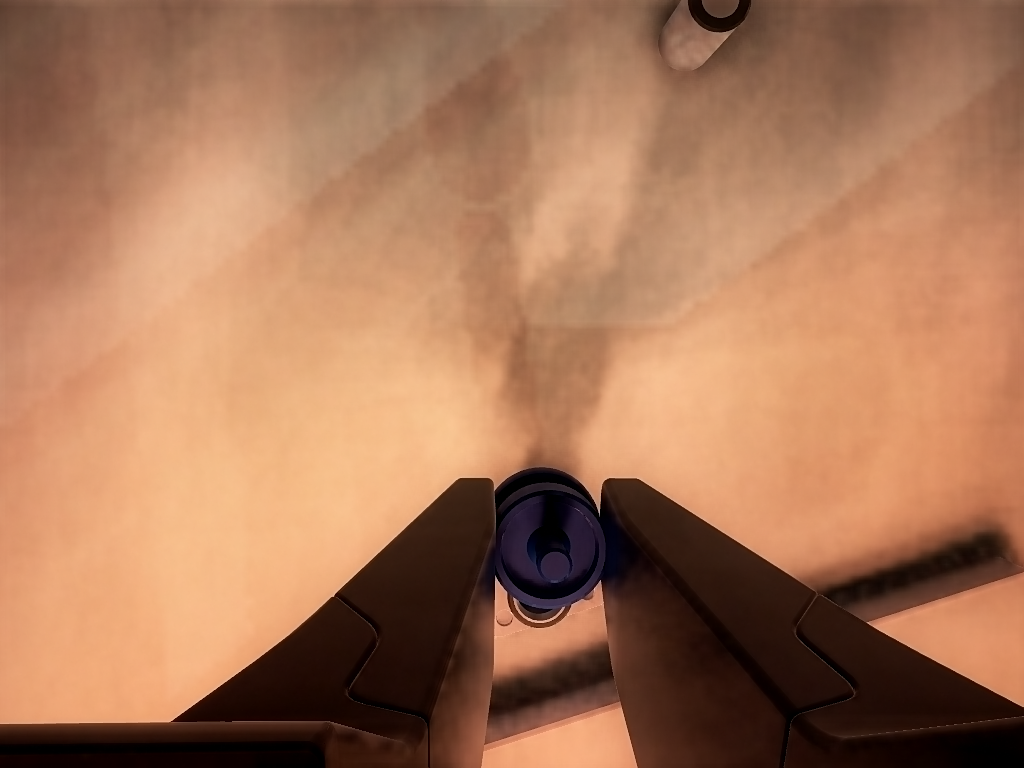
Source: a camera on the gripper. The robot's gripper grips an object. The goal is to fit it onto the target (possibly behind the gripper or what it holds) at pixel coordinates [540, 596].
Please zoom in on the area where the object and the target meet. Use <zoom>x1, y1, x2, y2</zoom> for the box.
<zoom>330, 350, 660, 680</zoom>
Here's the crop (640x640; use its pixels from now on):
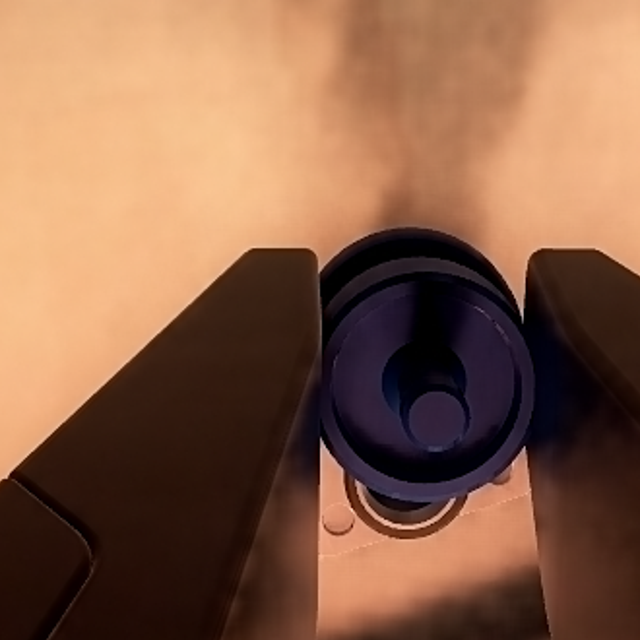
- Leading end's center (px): [408, 336]
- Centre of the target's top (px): [407, 478]
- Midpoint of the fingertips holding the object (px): [404, 333]
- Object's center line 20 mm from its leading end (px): [433, 410]
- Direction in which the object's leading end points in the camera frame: [-0.04, -0.05, 1.00]
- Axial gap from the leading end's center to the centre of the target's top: 1 mm
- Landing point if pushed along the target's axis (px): [407, 334]
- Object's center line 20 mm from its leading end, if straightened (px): [434, 419]
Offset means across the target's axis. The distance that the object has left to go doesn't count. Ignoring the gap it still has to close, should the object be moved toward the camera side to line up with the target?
No
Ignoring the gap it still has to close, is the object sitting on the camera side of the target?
Yes
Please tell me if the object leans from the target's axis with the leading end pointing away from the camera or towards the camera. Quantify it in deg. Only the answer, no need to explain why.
Away, 1°
